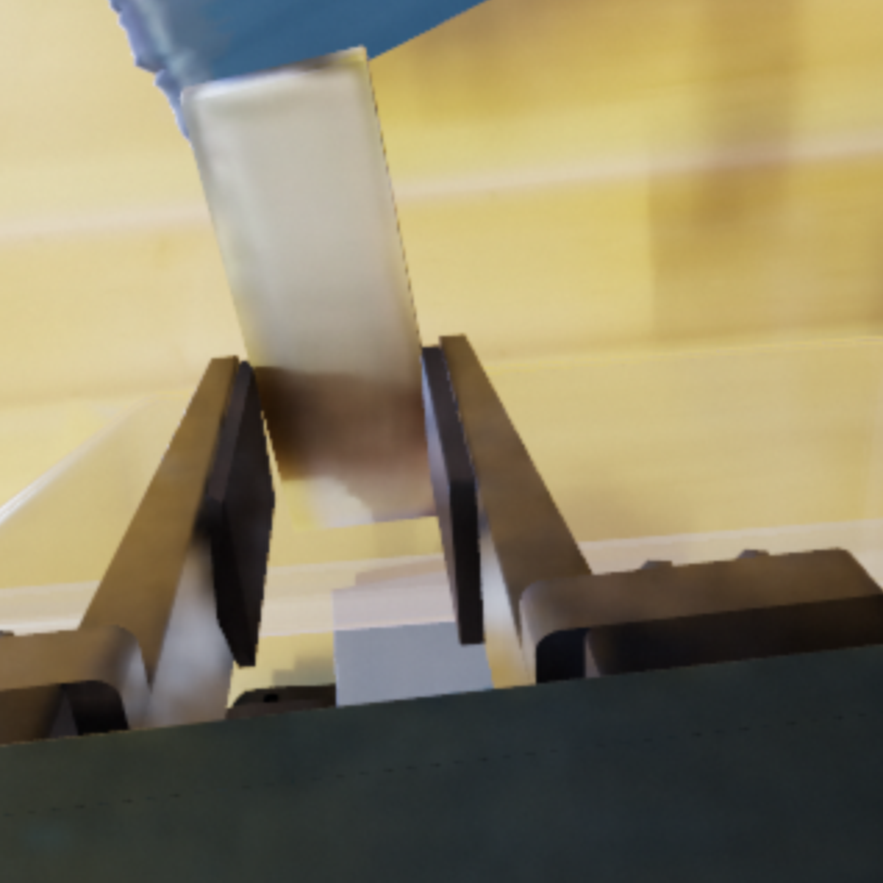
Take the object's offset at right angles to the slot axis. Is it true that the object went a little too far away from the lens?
No
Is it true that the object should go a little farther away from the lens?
Yes
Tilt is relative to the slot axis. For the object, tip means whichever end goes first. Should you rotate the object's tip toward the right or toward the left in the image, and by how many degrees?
Toward the right, 5°
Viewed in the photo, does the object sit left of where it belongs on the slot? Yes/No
No
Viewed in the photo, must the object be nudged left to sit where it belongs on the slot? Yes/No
Yes
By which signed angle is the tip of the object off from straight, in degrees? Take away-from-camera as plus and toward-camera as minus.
-4°
